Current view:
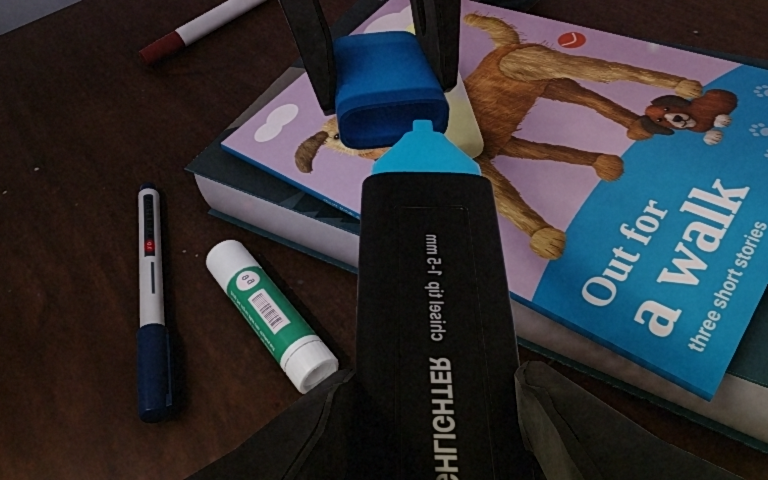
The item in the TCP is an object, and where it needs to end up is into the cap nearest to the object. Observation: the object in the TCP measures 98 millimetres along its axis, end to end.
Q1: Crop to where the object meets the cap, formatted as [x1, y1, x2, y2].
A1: [320, 0, 600, 280]
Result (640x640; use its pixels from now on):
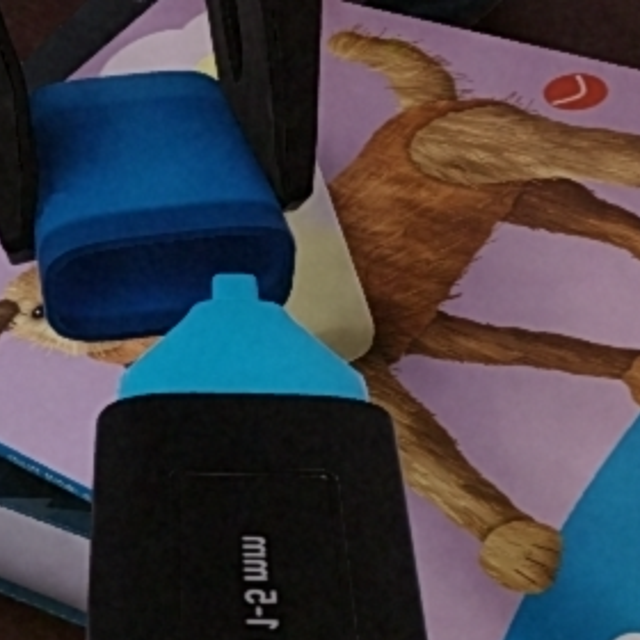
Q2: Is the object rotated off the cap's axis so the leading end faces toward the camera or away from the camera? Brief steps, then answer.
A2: If it were straight, the object would be seen about 41° from end-on
It's seen about 37° from end-on
Its back end leans 41 - 37 = 4° toward the camera, so its leading end points away from the camera
Final answer: away
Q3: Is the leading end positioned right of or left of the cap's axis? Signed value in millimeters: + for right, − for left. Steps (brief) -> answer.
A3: Leading end at (233, 278), cap at (171, 285)
Gap along the axis ≈ 1.2 mm
Pushed straight in, it lands at (231, 271)
Its miss has a component of 61.6 px right
Scale that way ≈ 9.58 px/mm
Offset = 61.6 / 9.58 = 6.4 mm
Final answer: 6.4
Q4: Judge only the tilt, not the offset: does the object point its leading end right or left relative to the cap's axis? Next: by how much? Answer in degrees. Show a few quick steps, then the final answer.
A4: Leading end at (233, 278)
30 mm back along its center line: (244, 484)
If it were straight, that would be at (306, 487)
The difference has a component of 57.6 px left
At about 11.23 px/mm, that's 57.6 / 11.23 = 5.1 mm
Its back end leans asin(5.1 / 30) = 10° that way, so its leading end points right
Final answer: right, 10 deg
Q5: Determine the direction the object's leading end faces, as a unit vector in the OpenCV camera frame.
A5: [0.01, -0.75, 0.66]
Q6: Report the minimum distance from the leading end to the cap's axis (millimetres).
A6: 6.5 mm
